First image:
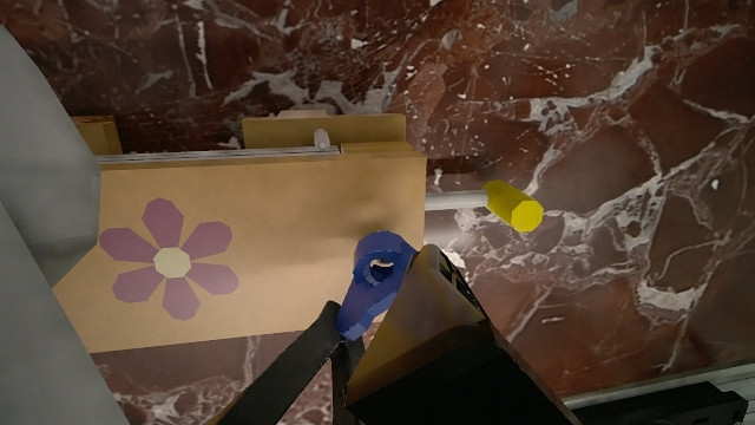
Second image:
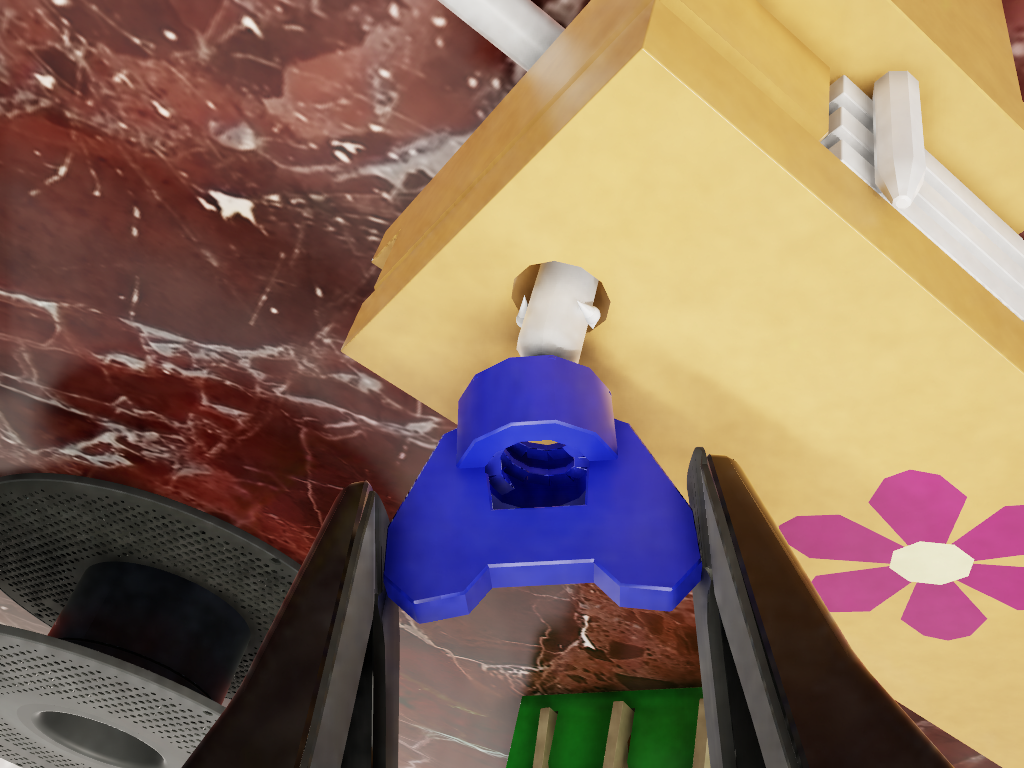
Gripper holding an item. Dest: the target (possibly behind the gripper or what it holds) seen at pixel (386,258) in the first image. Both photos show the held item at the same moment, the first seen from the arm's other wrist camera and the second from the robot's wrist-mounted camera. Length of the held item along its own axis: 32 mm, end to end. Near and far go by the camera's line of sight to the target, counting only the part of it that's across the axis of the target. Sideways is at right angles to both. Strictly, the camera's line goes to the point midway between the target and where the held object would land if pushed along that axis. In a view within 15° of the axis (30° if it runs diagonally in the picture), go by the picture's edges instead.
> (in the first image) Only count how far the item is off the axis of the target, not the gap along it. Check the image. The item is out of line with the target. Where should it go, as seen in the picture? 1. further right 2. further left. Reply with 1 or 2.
1
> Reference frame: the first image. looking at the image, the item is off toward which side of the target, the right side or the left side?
the left side
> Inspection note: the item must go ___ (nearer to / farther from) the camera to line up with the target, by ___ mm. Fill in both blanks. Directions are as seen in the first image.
Farther from, 4.5 mm
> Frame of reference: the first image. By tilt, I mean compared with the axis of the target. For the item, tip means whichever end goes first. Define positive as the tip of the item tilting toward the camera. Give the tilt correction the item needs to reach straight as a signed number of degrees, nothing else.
-7.0
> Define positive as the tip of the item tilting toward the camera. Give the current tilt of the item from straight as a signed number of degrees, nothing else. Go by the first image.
7.0
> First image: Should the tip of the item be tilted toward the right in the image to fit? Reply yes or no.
no
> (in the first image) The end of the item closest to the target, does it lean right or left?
It leans right.
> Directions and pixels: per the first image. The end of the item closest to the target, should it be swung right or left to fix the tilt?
It should be swung left.
